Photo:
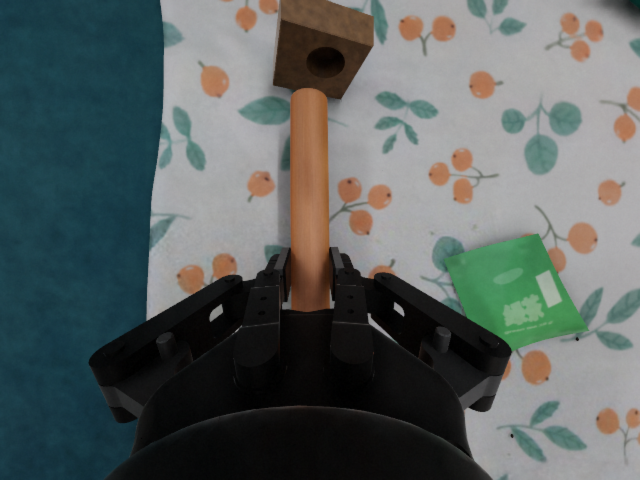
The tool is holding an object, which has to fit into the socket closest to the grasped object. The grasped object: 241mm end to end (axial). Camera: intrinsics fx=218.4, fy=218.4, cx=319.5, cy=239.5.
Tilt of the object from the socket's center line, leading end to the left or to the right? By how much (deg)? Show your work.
Leading end at (309, 99)
50 mm back along its center line: (309, 169)
If it were straight, that would be at (308, 169)
The difference has a component of 0.7 px to the right
At about 1.41 px/mm, that's 0.7 / 1.41 = 0.5 mm
Its rear end leans asin(0.5 / 50) = 1° that way, so its leading end points to the left
Answer: 1 degree left
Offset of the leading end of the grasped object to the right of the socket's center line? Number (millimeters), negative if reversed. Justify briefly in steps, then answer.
Leading end at (309, 99), socket at (325, 63)
Gap along the axis ≈ 24.4 mm
Pushed straight in, it lands at (309, 65)
Its miss has a component of 16.4 px to the left
Scale that way ≈ 1.4 px/mm
Offset = 16.4 / 1.4 = 11.7 mm
Answer: -11.7
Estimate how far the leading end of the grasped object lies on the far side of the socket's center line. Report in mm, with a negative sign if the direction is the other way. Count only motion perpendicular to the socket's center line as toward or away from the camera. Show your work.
Leading end at (309, 99), socket at (325, 63)
Gap along the axis ≈ 24.4 mm
Pushed straight in, it lands at (309, 65)
Its miss has a component of 2.5 px further from the camera
Scale that way ≈ 1.15 px/mm
Offset = 2.5 / 1.15 = 2.2 mm
Answer: 2.2
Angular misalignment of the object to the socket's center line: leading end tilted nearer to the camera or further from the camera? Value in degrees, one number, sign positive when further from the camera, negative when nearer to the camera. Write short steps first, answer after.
Leading end at (309, 99)
50 mm back along its center line: (309, 169)
If it were straight, that would be at (308, 169)
The difference has a component of 0.2 px further from the camera
At about 0.48 px/mm, that's 0.2 / 0.48 = 0.4 mm
Its rear end leans asin(0.4 / 50) = 0° that way
Answer: 0
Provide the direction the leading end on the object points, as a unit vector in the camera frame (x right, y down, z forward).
[-0.01, -1.00, 0.01]
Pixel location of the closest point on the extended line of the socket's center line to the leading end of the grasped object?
(325, 97)
